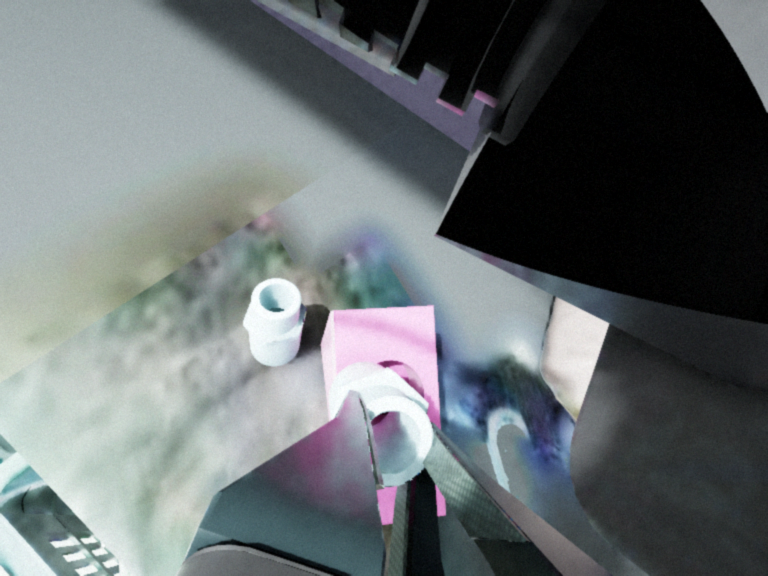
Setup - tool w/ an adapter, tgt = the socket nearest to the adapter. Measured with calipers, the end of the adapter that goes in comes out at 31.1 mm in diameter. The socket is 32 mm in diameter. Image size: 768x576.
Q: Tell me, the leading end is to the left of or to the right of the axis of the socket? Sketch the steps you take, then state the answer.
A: Leading end at (364, 397), socket at (390, 396)
Gap along the axis ≈ 1.7 mm
Pushed straight in, it lands at (363, 396)
Its miss has a component of 26.4 px to the left
Scale that way ≈ 2.2 px/mm
Offset = 26.4 / 2.2 = 12.0 mm
Final answer: left
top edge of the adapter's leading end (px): (364, 361)
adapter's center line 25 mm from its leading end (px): (372, 410)
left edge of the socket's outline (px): (354, 397)
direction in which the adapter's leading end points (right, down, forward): [-0.18, 0.08, 0.98]
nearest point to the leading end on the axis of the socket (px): (390, 397)
